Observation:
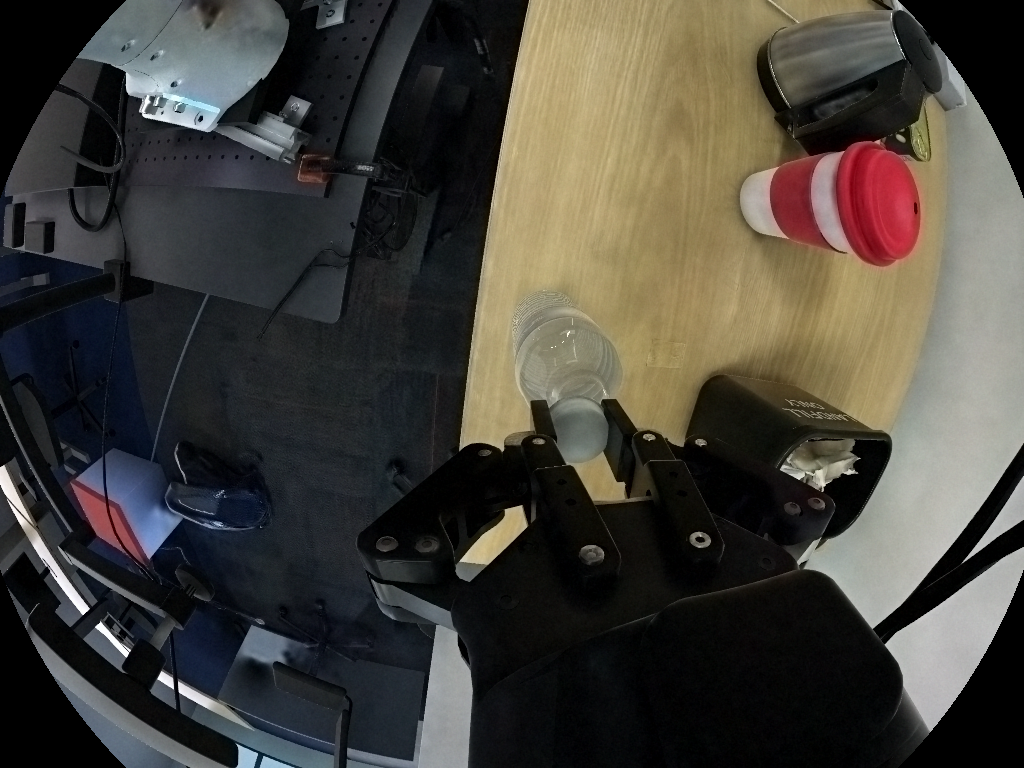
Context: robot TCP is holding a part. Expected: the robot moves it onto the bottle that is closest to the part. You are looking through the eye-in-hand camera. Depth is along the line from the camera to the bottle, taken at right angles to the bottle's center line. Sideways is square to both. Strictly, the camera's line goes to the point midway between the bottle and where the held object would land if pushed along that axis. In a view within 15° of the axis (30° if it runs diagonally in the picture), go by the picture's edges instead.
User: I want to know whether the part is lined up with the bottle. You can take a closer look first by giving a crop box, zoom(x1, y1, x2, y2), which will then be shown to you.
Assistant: zoom(460, 340, 610, 490)
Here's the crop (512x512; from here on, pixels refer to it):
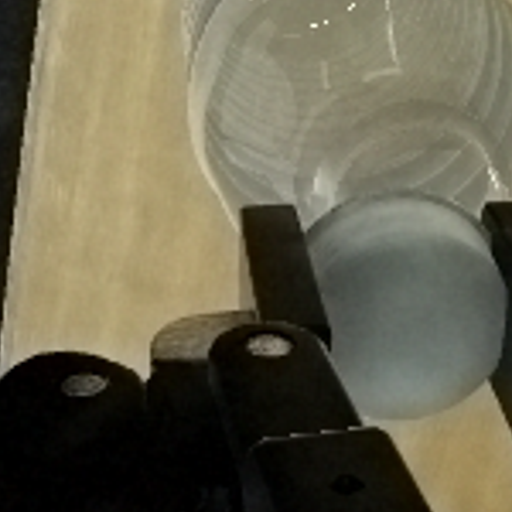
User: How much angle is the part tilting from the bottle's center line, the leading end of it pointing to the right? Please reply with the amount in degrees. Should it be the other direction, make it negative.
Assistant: 0
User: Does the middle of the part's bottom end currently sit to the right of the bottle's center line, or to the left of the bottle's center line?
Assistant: left
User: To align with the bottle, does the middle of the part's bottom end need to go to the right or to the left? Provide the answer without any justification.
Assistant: right
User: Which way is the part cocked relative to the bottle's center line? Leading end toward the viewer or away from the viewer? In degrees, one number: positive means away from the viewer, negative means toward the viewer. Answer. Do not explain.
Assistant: 0
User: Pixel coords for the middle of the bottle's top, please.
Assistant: (417,210)
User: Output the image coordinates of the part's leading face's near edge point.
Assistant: (353,195)
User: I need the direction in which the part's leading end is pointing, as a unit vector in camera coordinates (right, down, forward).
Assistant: [-0.02, -0.37, 0.93]
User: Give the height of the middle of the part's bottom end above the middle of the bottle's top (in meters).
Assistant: 0.0195 m
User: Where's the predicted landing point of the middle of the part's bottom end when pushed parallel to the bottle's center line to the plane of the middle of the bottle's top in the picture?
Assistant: (369,225)
